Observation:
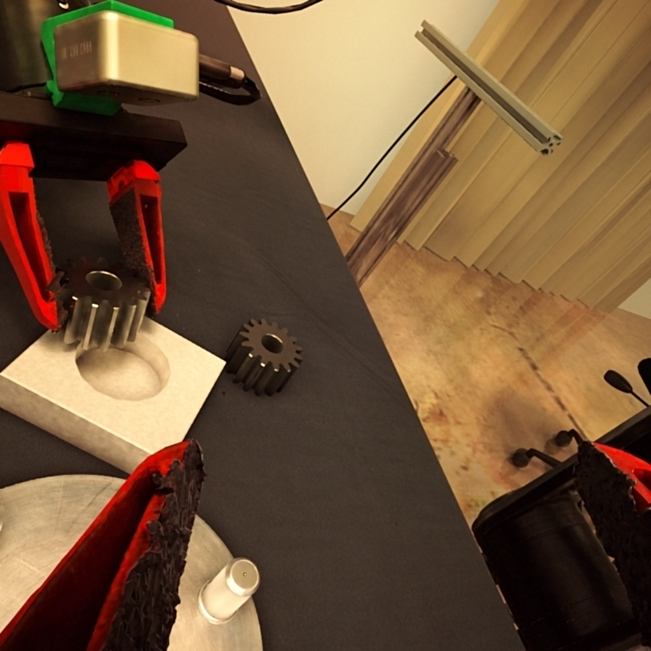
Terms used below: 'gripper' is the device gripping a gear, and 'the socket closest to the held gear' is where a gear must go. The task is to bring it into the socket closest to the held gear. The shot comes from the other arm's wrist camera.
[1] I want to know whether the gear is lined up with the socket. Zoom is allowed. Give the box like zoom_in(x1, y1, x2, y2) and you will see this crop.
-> zoom_in(0, 220, 250, 470)
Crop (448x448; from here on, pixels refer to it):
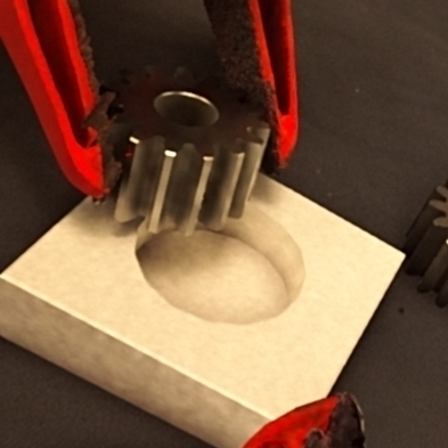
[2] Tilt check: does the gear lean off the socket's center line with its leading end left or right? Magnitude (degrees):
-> Right, 6.0°
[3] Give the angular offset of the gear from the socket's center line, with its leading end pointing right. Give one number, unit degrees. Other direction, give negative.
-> +6.0
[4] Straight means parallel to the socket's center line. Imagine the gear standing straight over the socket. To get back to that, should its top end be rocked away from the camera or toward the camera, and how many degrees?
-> Toward the camera, 7.5 degrees.
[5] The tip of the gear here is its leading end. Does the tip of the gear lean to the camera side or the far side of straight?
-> It leans to the camera side, by 7.5°.
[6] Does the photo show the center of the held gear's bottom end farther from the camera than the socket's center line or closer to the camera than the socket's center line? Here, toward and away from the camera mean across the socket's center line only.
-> Farther
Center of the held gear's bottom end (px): (168, 185)
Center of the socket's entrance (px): (224, 257)
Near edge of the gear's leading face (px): (144, 231)
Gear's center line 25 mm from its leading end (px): (186, 109)
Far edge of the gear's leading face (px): (188, 146)
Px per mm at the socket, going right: 3.9
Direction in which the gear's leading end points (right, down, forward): [-0.40, 0.78, 0.48]
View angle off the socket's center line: 43.0°
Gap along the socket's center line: 0.006 m
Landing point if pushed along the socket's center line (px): (162, 200)
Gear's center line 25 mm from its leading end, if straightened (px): (193, 120)
